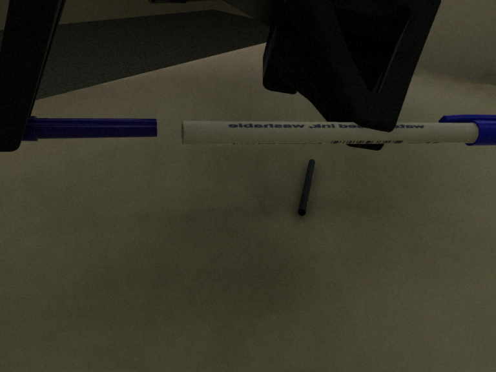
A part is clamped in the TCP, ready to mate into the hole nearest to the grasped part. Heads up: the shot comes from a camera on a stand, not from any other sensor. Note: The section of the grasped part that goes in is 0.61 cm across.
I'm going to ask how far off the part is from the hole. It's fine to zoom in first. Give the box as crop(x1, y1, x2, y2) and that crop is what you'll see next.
crop(60, 30, 240, 210)
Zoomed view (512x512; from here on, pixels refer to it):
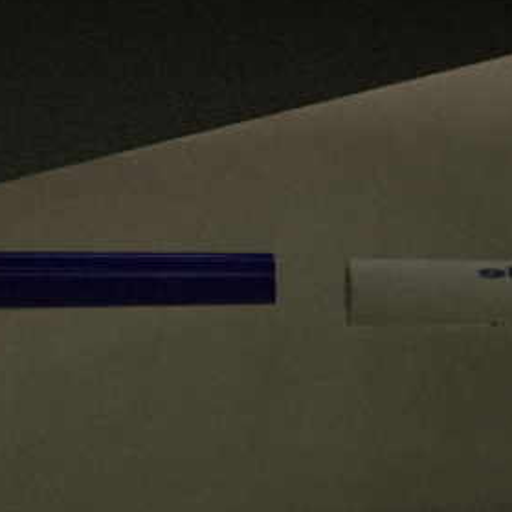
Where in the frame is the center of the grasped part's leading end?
[274, 278]
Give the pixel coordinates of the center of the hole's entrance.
[348, 293]
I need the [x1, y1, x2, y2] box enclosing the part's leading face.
[272, 252, 276, 304]
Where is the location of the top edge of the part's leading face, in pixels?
[273, 252]
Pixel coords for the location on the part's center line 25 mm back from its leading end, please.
[45, 280]
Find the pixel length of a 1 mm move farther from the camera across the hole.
1.0
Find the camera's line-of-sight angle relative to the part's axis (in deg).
86 degrees
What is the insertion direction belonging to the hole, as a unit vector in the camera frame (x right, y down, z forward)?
[0.97, -0.03, 0.26]
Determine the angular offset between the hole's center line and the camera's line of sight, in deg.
83 degrees
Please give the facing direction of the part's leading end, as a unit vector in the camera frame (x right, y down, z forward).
[0.97, -0.04, 0.26]
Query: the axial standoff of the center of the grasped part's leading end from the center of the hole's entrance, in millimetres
9 mm
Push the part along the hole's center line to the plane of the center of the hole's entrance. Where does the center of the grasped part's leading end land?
[351, 279]
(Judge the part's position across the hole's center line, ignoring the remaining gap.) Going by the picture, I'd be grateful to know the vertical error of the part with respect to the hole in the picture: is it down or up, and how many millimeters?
Up, 2 mm
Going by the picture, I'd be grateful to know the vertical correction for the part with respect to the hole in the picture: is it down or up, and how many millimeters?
Down, 2 mm
